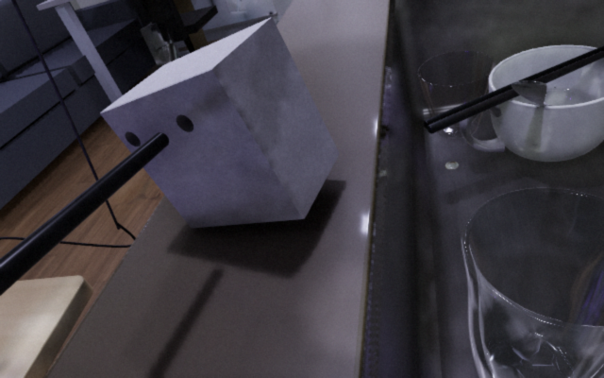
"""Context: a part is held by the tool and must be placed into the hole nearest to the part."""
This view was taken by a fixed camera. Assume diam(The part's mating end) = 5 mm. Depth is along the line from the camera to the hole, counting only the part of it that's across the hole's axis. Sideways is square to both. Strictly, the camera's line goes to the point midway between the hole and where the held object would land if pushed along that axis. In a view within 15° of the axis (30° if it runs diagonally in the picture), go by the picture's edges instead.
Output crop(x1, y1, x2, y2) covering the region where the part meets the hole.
crop(90, 80, 210, 200)
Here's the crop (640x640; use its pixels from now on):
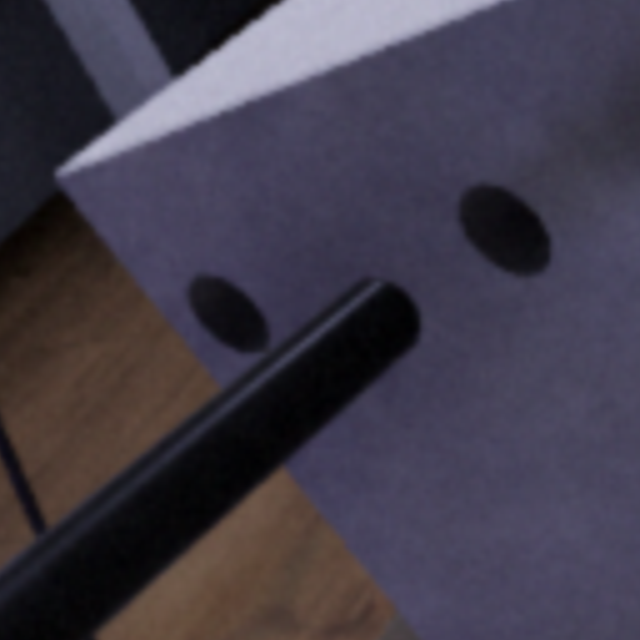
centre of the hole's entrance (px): [504, 230]
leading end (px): [394, 306]
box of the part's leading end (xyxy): [358, 269, 430, 342]
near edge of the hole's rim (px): [529, 206]
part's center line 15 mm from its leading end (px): [215, 459]
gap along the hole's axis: 4.6 mm
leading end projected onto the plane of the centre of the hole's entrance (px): [442, 260]
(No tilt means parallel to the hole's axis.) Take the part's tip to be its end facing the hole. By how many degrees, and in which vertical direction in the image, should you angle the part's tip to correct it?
2° up
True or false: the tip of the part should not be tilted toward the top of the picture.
False
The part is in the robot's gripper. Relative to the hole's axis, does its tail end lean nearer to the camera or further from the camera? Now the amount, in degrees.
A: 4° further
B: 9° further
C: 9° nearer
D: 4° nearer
D
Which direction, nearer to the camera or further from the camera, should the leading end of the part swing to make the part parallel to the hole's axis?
nearer
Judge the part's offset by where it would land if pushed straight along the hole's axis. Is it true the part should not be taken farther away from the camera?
Yes
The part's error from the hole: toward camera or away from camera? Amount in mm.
Away from camera, 5.8 mm.
